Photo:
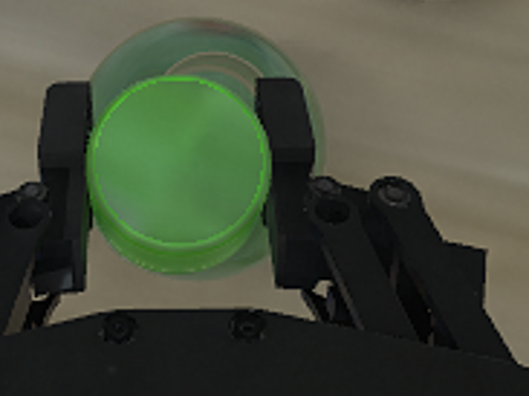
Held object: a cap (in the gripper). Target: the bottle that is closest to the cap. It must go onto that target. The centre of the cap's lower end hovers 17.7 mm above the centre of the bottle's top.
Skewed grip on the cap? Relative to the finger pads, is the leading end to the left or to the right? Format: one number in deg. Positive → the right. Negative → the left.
0

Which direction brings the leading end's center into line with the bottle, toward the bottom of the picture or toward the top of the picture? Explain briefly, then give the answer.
Leading end at [176, 185], bottle at [214, 113]
Gap along the axis ≈ 17.7 mm
Pushed straight on, it lands at [174, 192]
Its miss has a component of 79.1 px toward the bottom of the picture
Scale that way ≈ 5.25 px/mm
Offset = 79.1 / 5.25 = 15.1 mm
=> Up

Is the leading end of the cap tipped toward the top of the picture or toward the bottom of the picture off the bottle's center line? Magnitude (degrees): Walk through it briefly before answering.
Leading end at [176, 185]
10 mm back along its center line: [175, 170]
If it were straight, that would be at [177, 180]
The difference has a component of 10.0 px toward the top of the picture
At about 6.21 px/mm, that's 10.0 / 6.21 = 1.6 mm
Its top leans asin(1.6 / 10) = 9° that way, so its leading end points toward the bottom of the picture
=> Down, 9 degrees

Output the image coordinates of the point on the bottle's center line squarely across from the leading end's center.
[219, 98]
